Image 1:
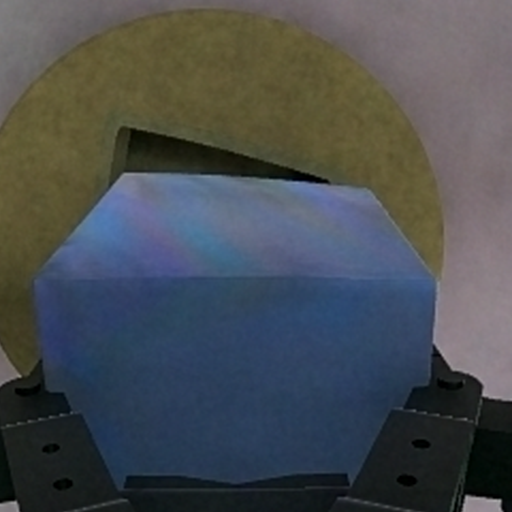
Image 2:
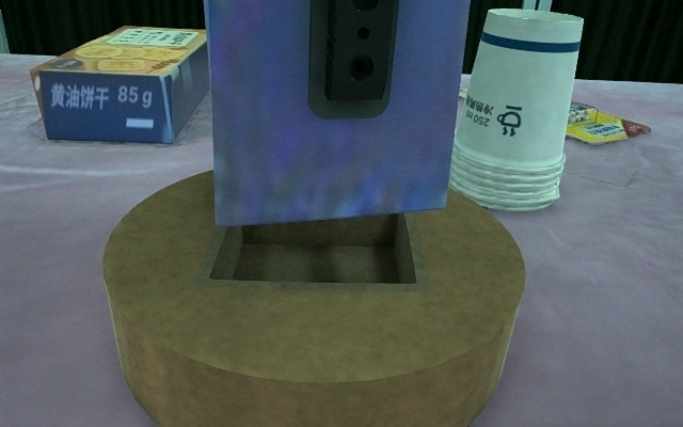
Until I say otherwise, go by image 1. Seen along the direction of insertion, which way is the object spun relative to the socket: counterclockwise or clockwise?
It's spun counterclockwise.
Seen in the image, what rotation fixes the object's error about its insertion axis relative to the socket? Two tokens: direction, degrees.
clockwise 11
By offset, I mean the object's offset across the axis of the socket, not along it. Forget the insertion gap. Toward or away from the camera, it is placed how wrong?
Too far away from the camera
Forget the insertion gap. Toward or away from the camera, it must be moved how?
Toward the camera
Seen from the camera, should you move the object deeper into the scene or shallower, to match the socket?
Shallower
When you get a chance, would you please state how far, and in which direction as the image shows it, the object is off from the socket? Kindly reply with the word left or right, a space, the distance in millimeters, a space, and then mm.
right 14.2 mm
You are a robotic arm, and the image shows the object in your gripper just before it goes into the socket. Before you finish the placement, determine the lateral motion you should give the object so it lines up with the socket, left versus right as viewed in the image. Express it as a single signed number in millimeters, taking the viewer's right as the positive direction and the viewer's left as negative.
-14.2 mm
